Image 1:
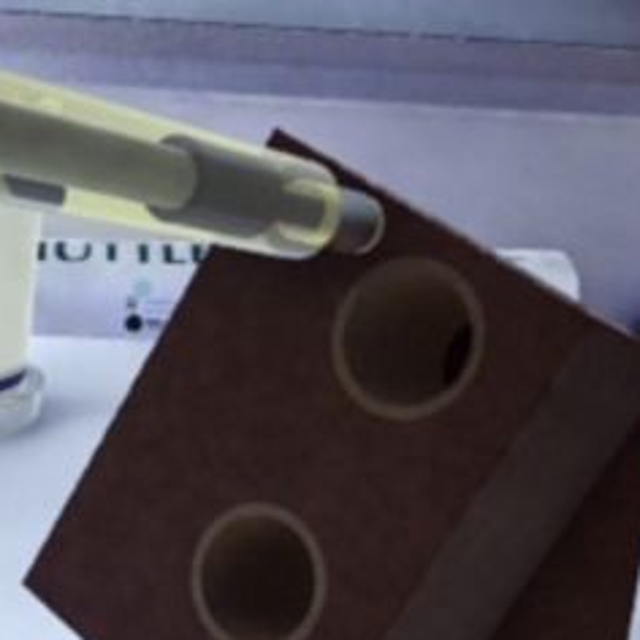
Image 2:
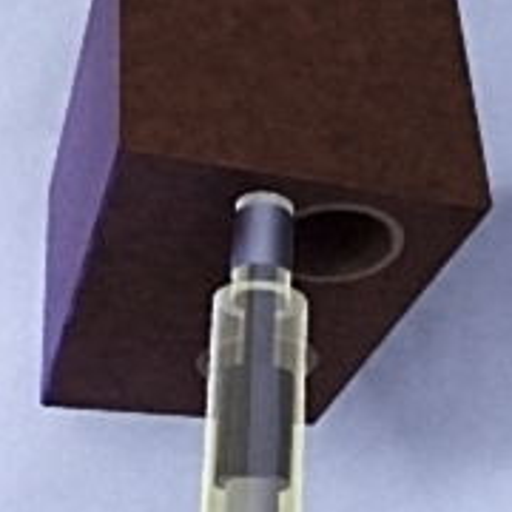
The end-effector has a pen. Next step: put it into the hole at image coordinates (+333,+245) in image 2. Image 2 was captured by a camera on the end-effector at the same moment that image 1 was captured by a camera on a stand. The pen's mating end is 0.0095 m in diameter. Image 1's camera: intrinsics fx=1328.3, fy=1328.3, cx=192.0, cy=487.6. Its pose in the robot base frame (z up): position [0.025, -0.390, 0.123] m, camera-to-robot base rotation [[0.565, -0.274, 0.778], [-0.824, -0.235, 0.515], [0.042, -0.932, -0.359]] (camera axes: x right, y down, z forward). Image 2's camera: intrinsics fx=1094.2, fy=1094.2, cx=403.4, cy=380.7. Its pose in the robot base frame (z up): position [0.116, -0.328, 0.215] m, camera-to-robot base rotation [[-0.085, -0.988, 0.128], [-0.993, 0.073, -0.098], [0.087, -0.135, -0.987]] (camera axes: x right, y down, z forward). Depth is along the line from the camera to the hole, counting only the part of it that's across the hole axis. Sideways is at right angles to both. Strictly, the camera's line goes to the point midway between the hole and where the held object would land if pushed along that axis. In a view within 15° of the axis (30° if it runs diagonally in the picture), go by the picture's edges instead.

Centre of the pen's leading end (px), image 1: (358, 224)
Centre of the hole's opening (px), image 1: (405, 337)
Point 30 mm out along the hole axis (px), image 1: (267, 293)
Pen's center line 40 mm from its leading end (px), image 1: (103, 161)
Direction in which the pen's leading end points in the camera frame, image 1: [0.62, -0.03, 0.79]
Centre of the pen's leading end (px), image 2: (264, 206)
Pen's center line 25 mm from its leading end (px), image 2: (255, 426)
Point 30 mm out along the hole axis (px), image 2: (355, 484)
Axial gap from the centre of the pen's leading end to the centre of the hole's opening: 1.4 mm
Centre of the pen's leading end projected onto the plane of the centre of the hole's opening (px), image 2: (263, 195)
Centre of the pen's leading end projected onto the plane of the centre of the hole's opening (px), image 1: (364, 227)
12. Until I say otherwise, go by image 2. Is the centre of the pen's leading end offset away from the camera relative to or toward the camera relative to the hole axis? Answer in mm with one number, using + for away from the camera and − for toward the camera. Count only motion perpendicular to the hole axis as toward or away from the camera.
-10.7
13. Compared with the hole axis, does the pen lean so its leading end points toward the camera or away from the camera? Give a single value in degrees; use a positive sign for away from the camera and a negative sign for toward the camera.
-4.7
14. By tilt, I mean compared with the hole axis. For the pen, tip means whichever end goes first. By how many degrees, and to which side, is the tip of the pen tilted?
5.5° to the right
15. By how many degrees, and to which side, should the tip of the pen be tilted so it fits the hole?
5.5° to the left
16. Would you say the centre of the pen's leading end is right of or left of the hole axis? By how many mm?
Left, 7.3 mm
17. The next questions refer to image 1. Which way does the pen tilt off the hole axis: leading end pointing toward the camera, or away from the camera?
Toward
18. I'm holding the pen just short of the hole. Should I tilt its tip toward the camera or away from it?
Away from the camera.
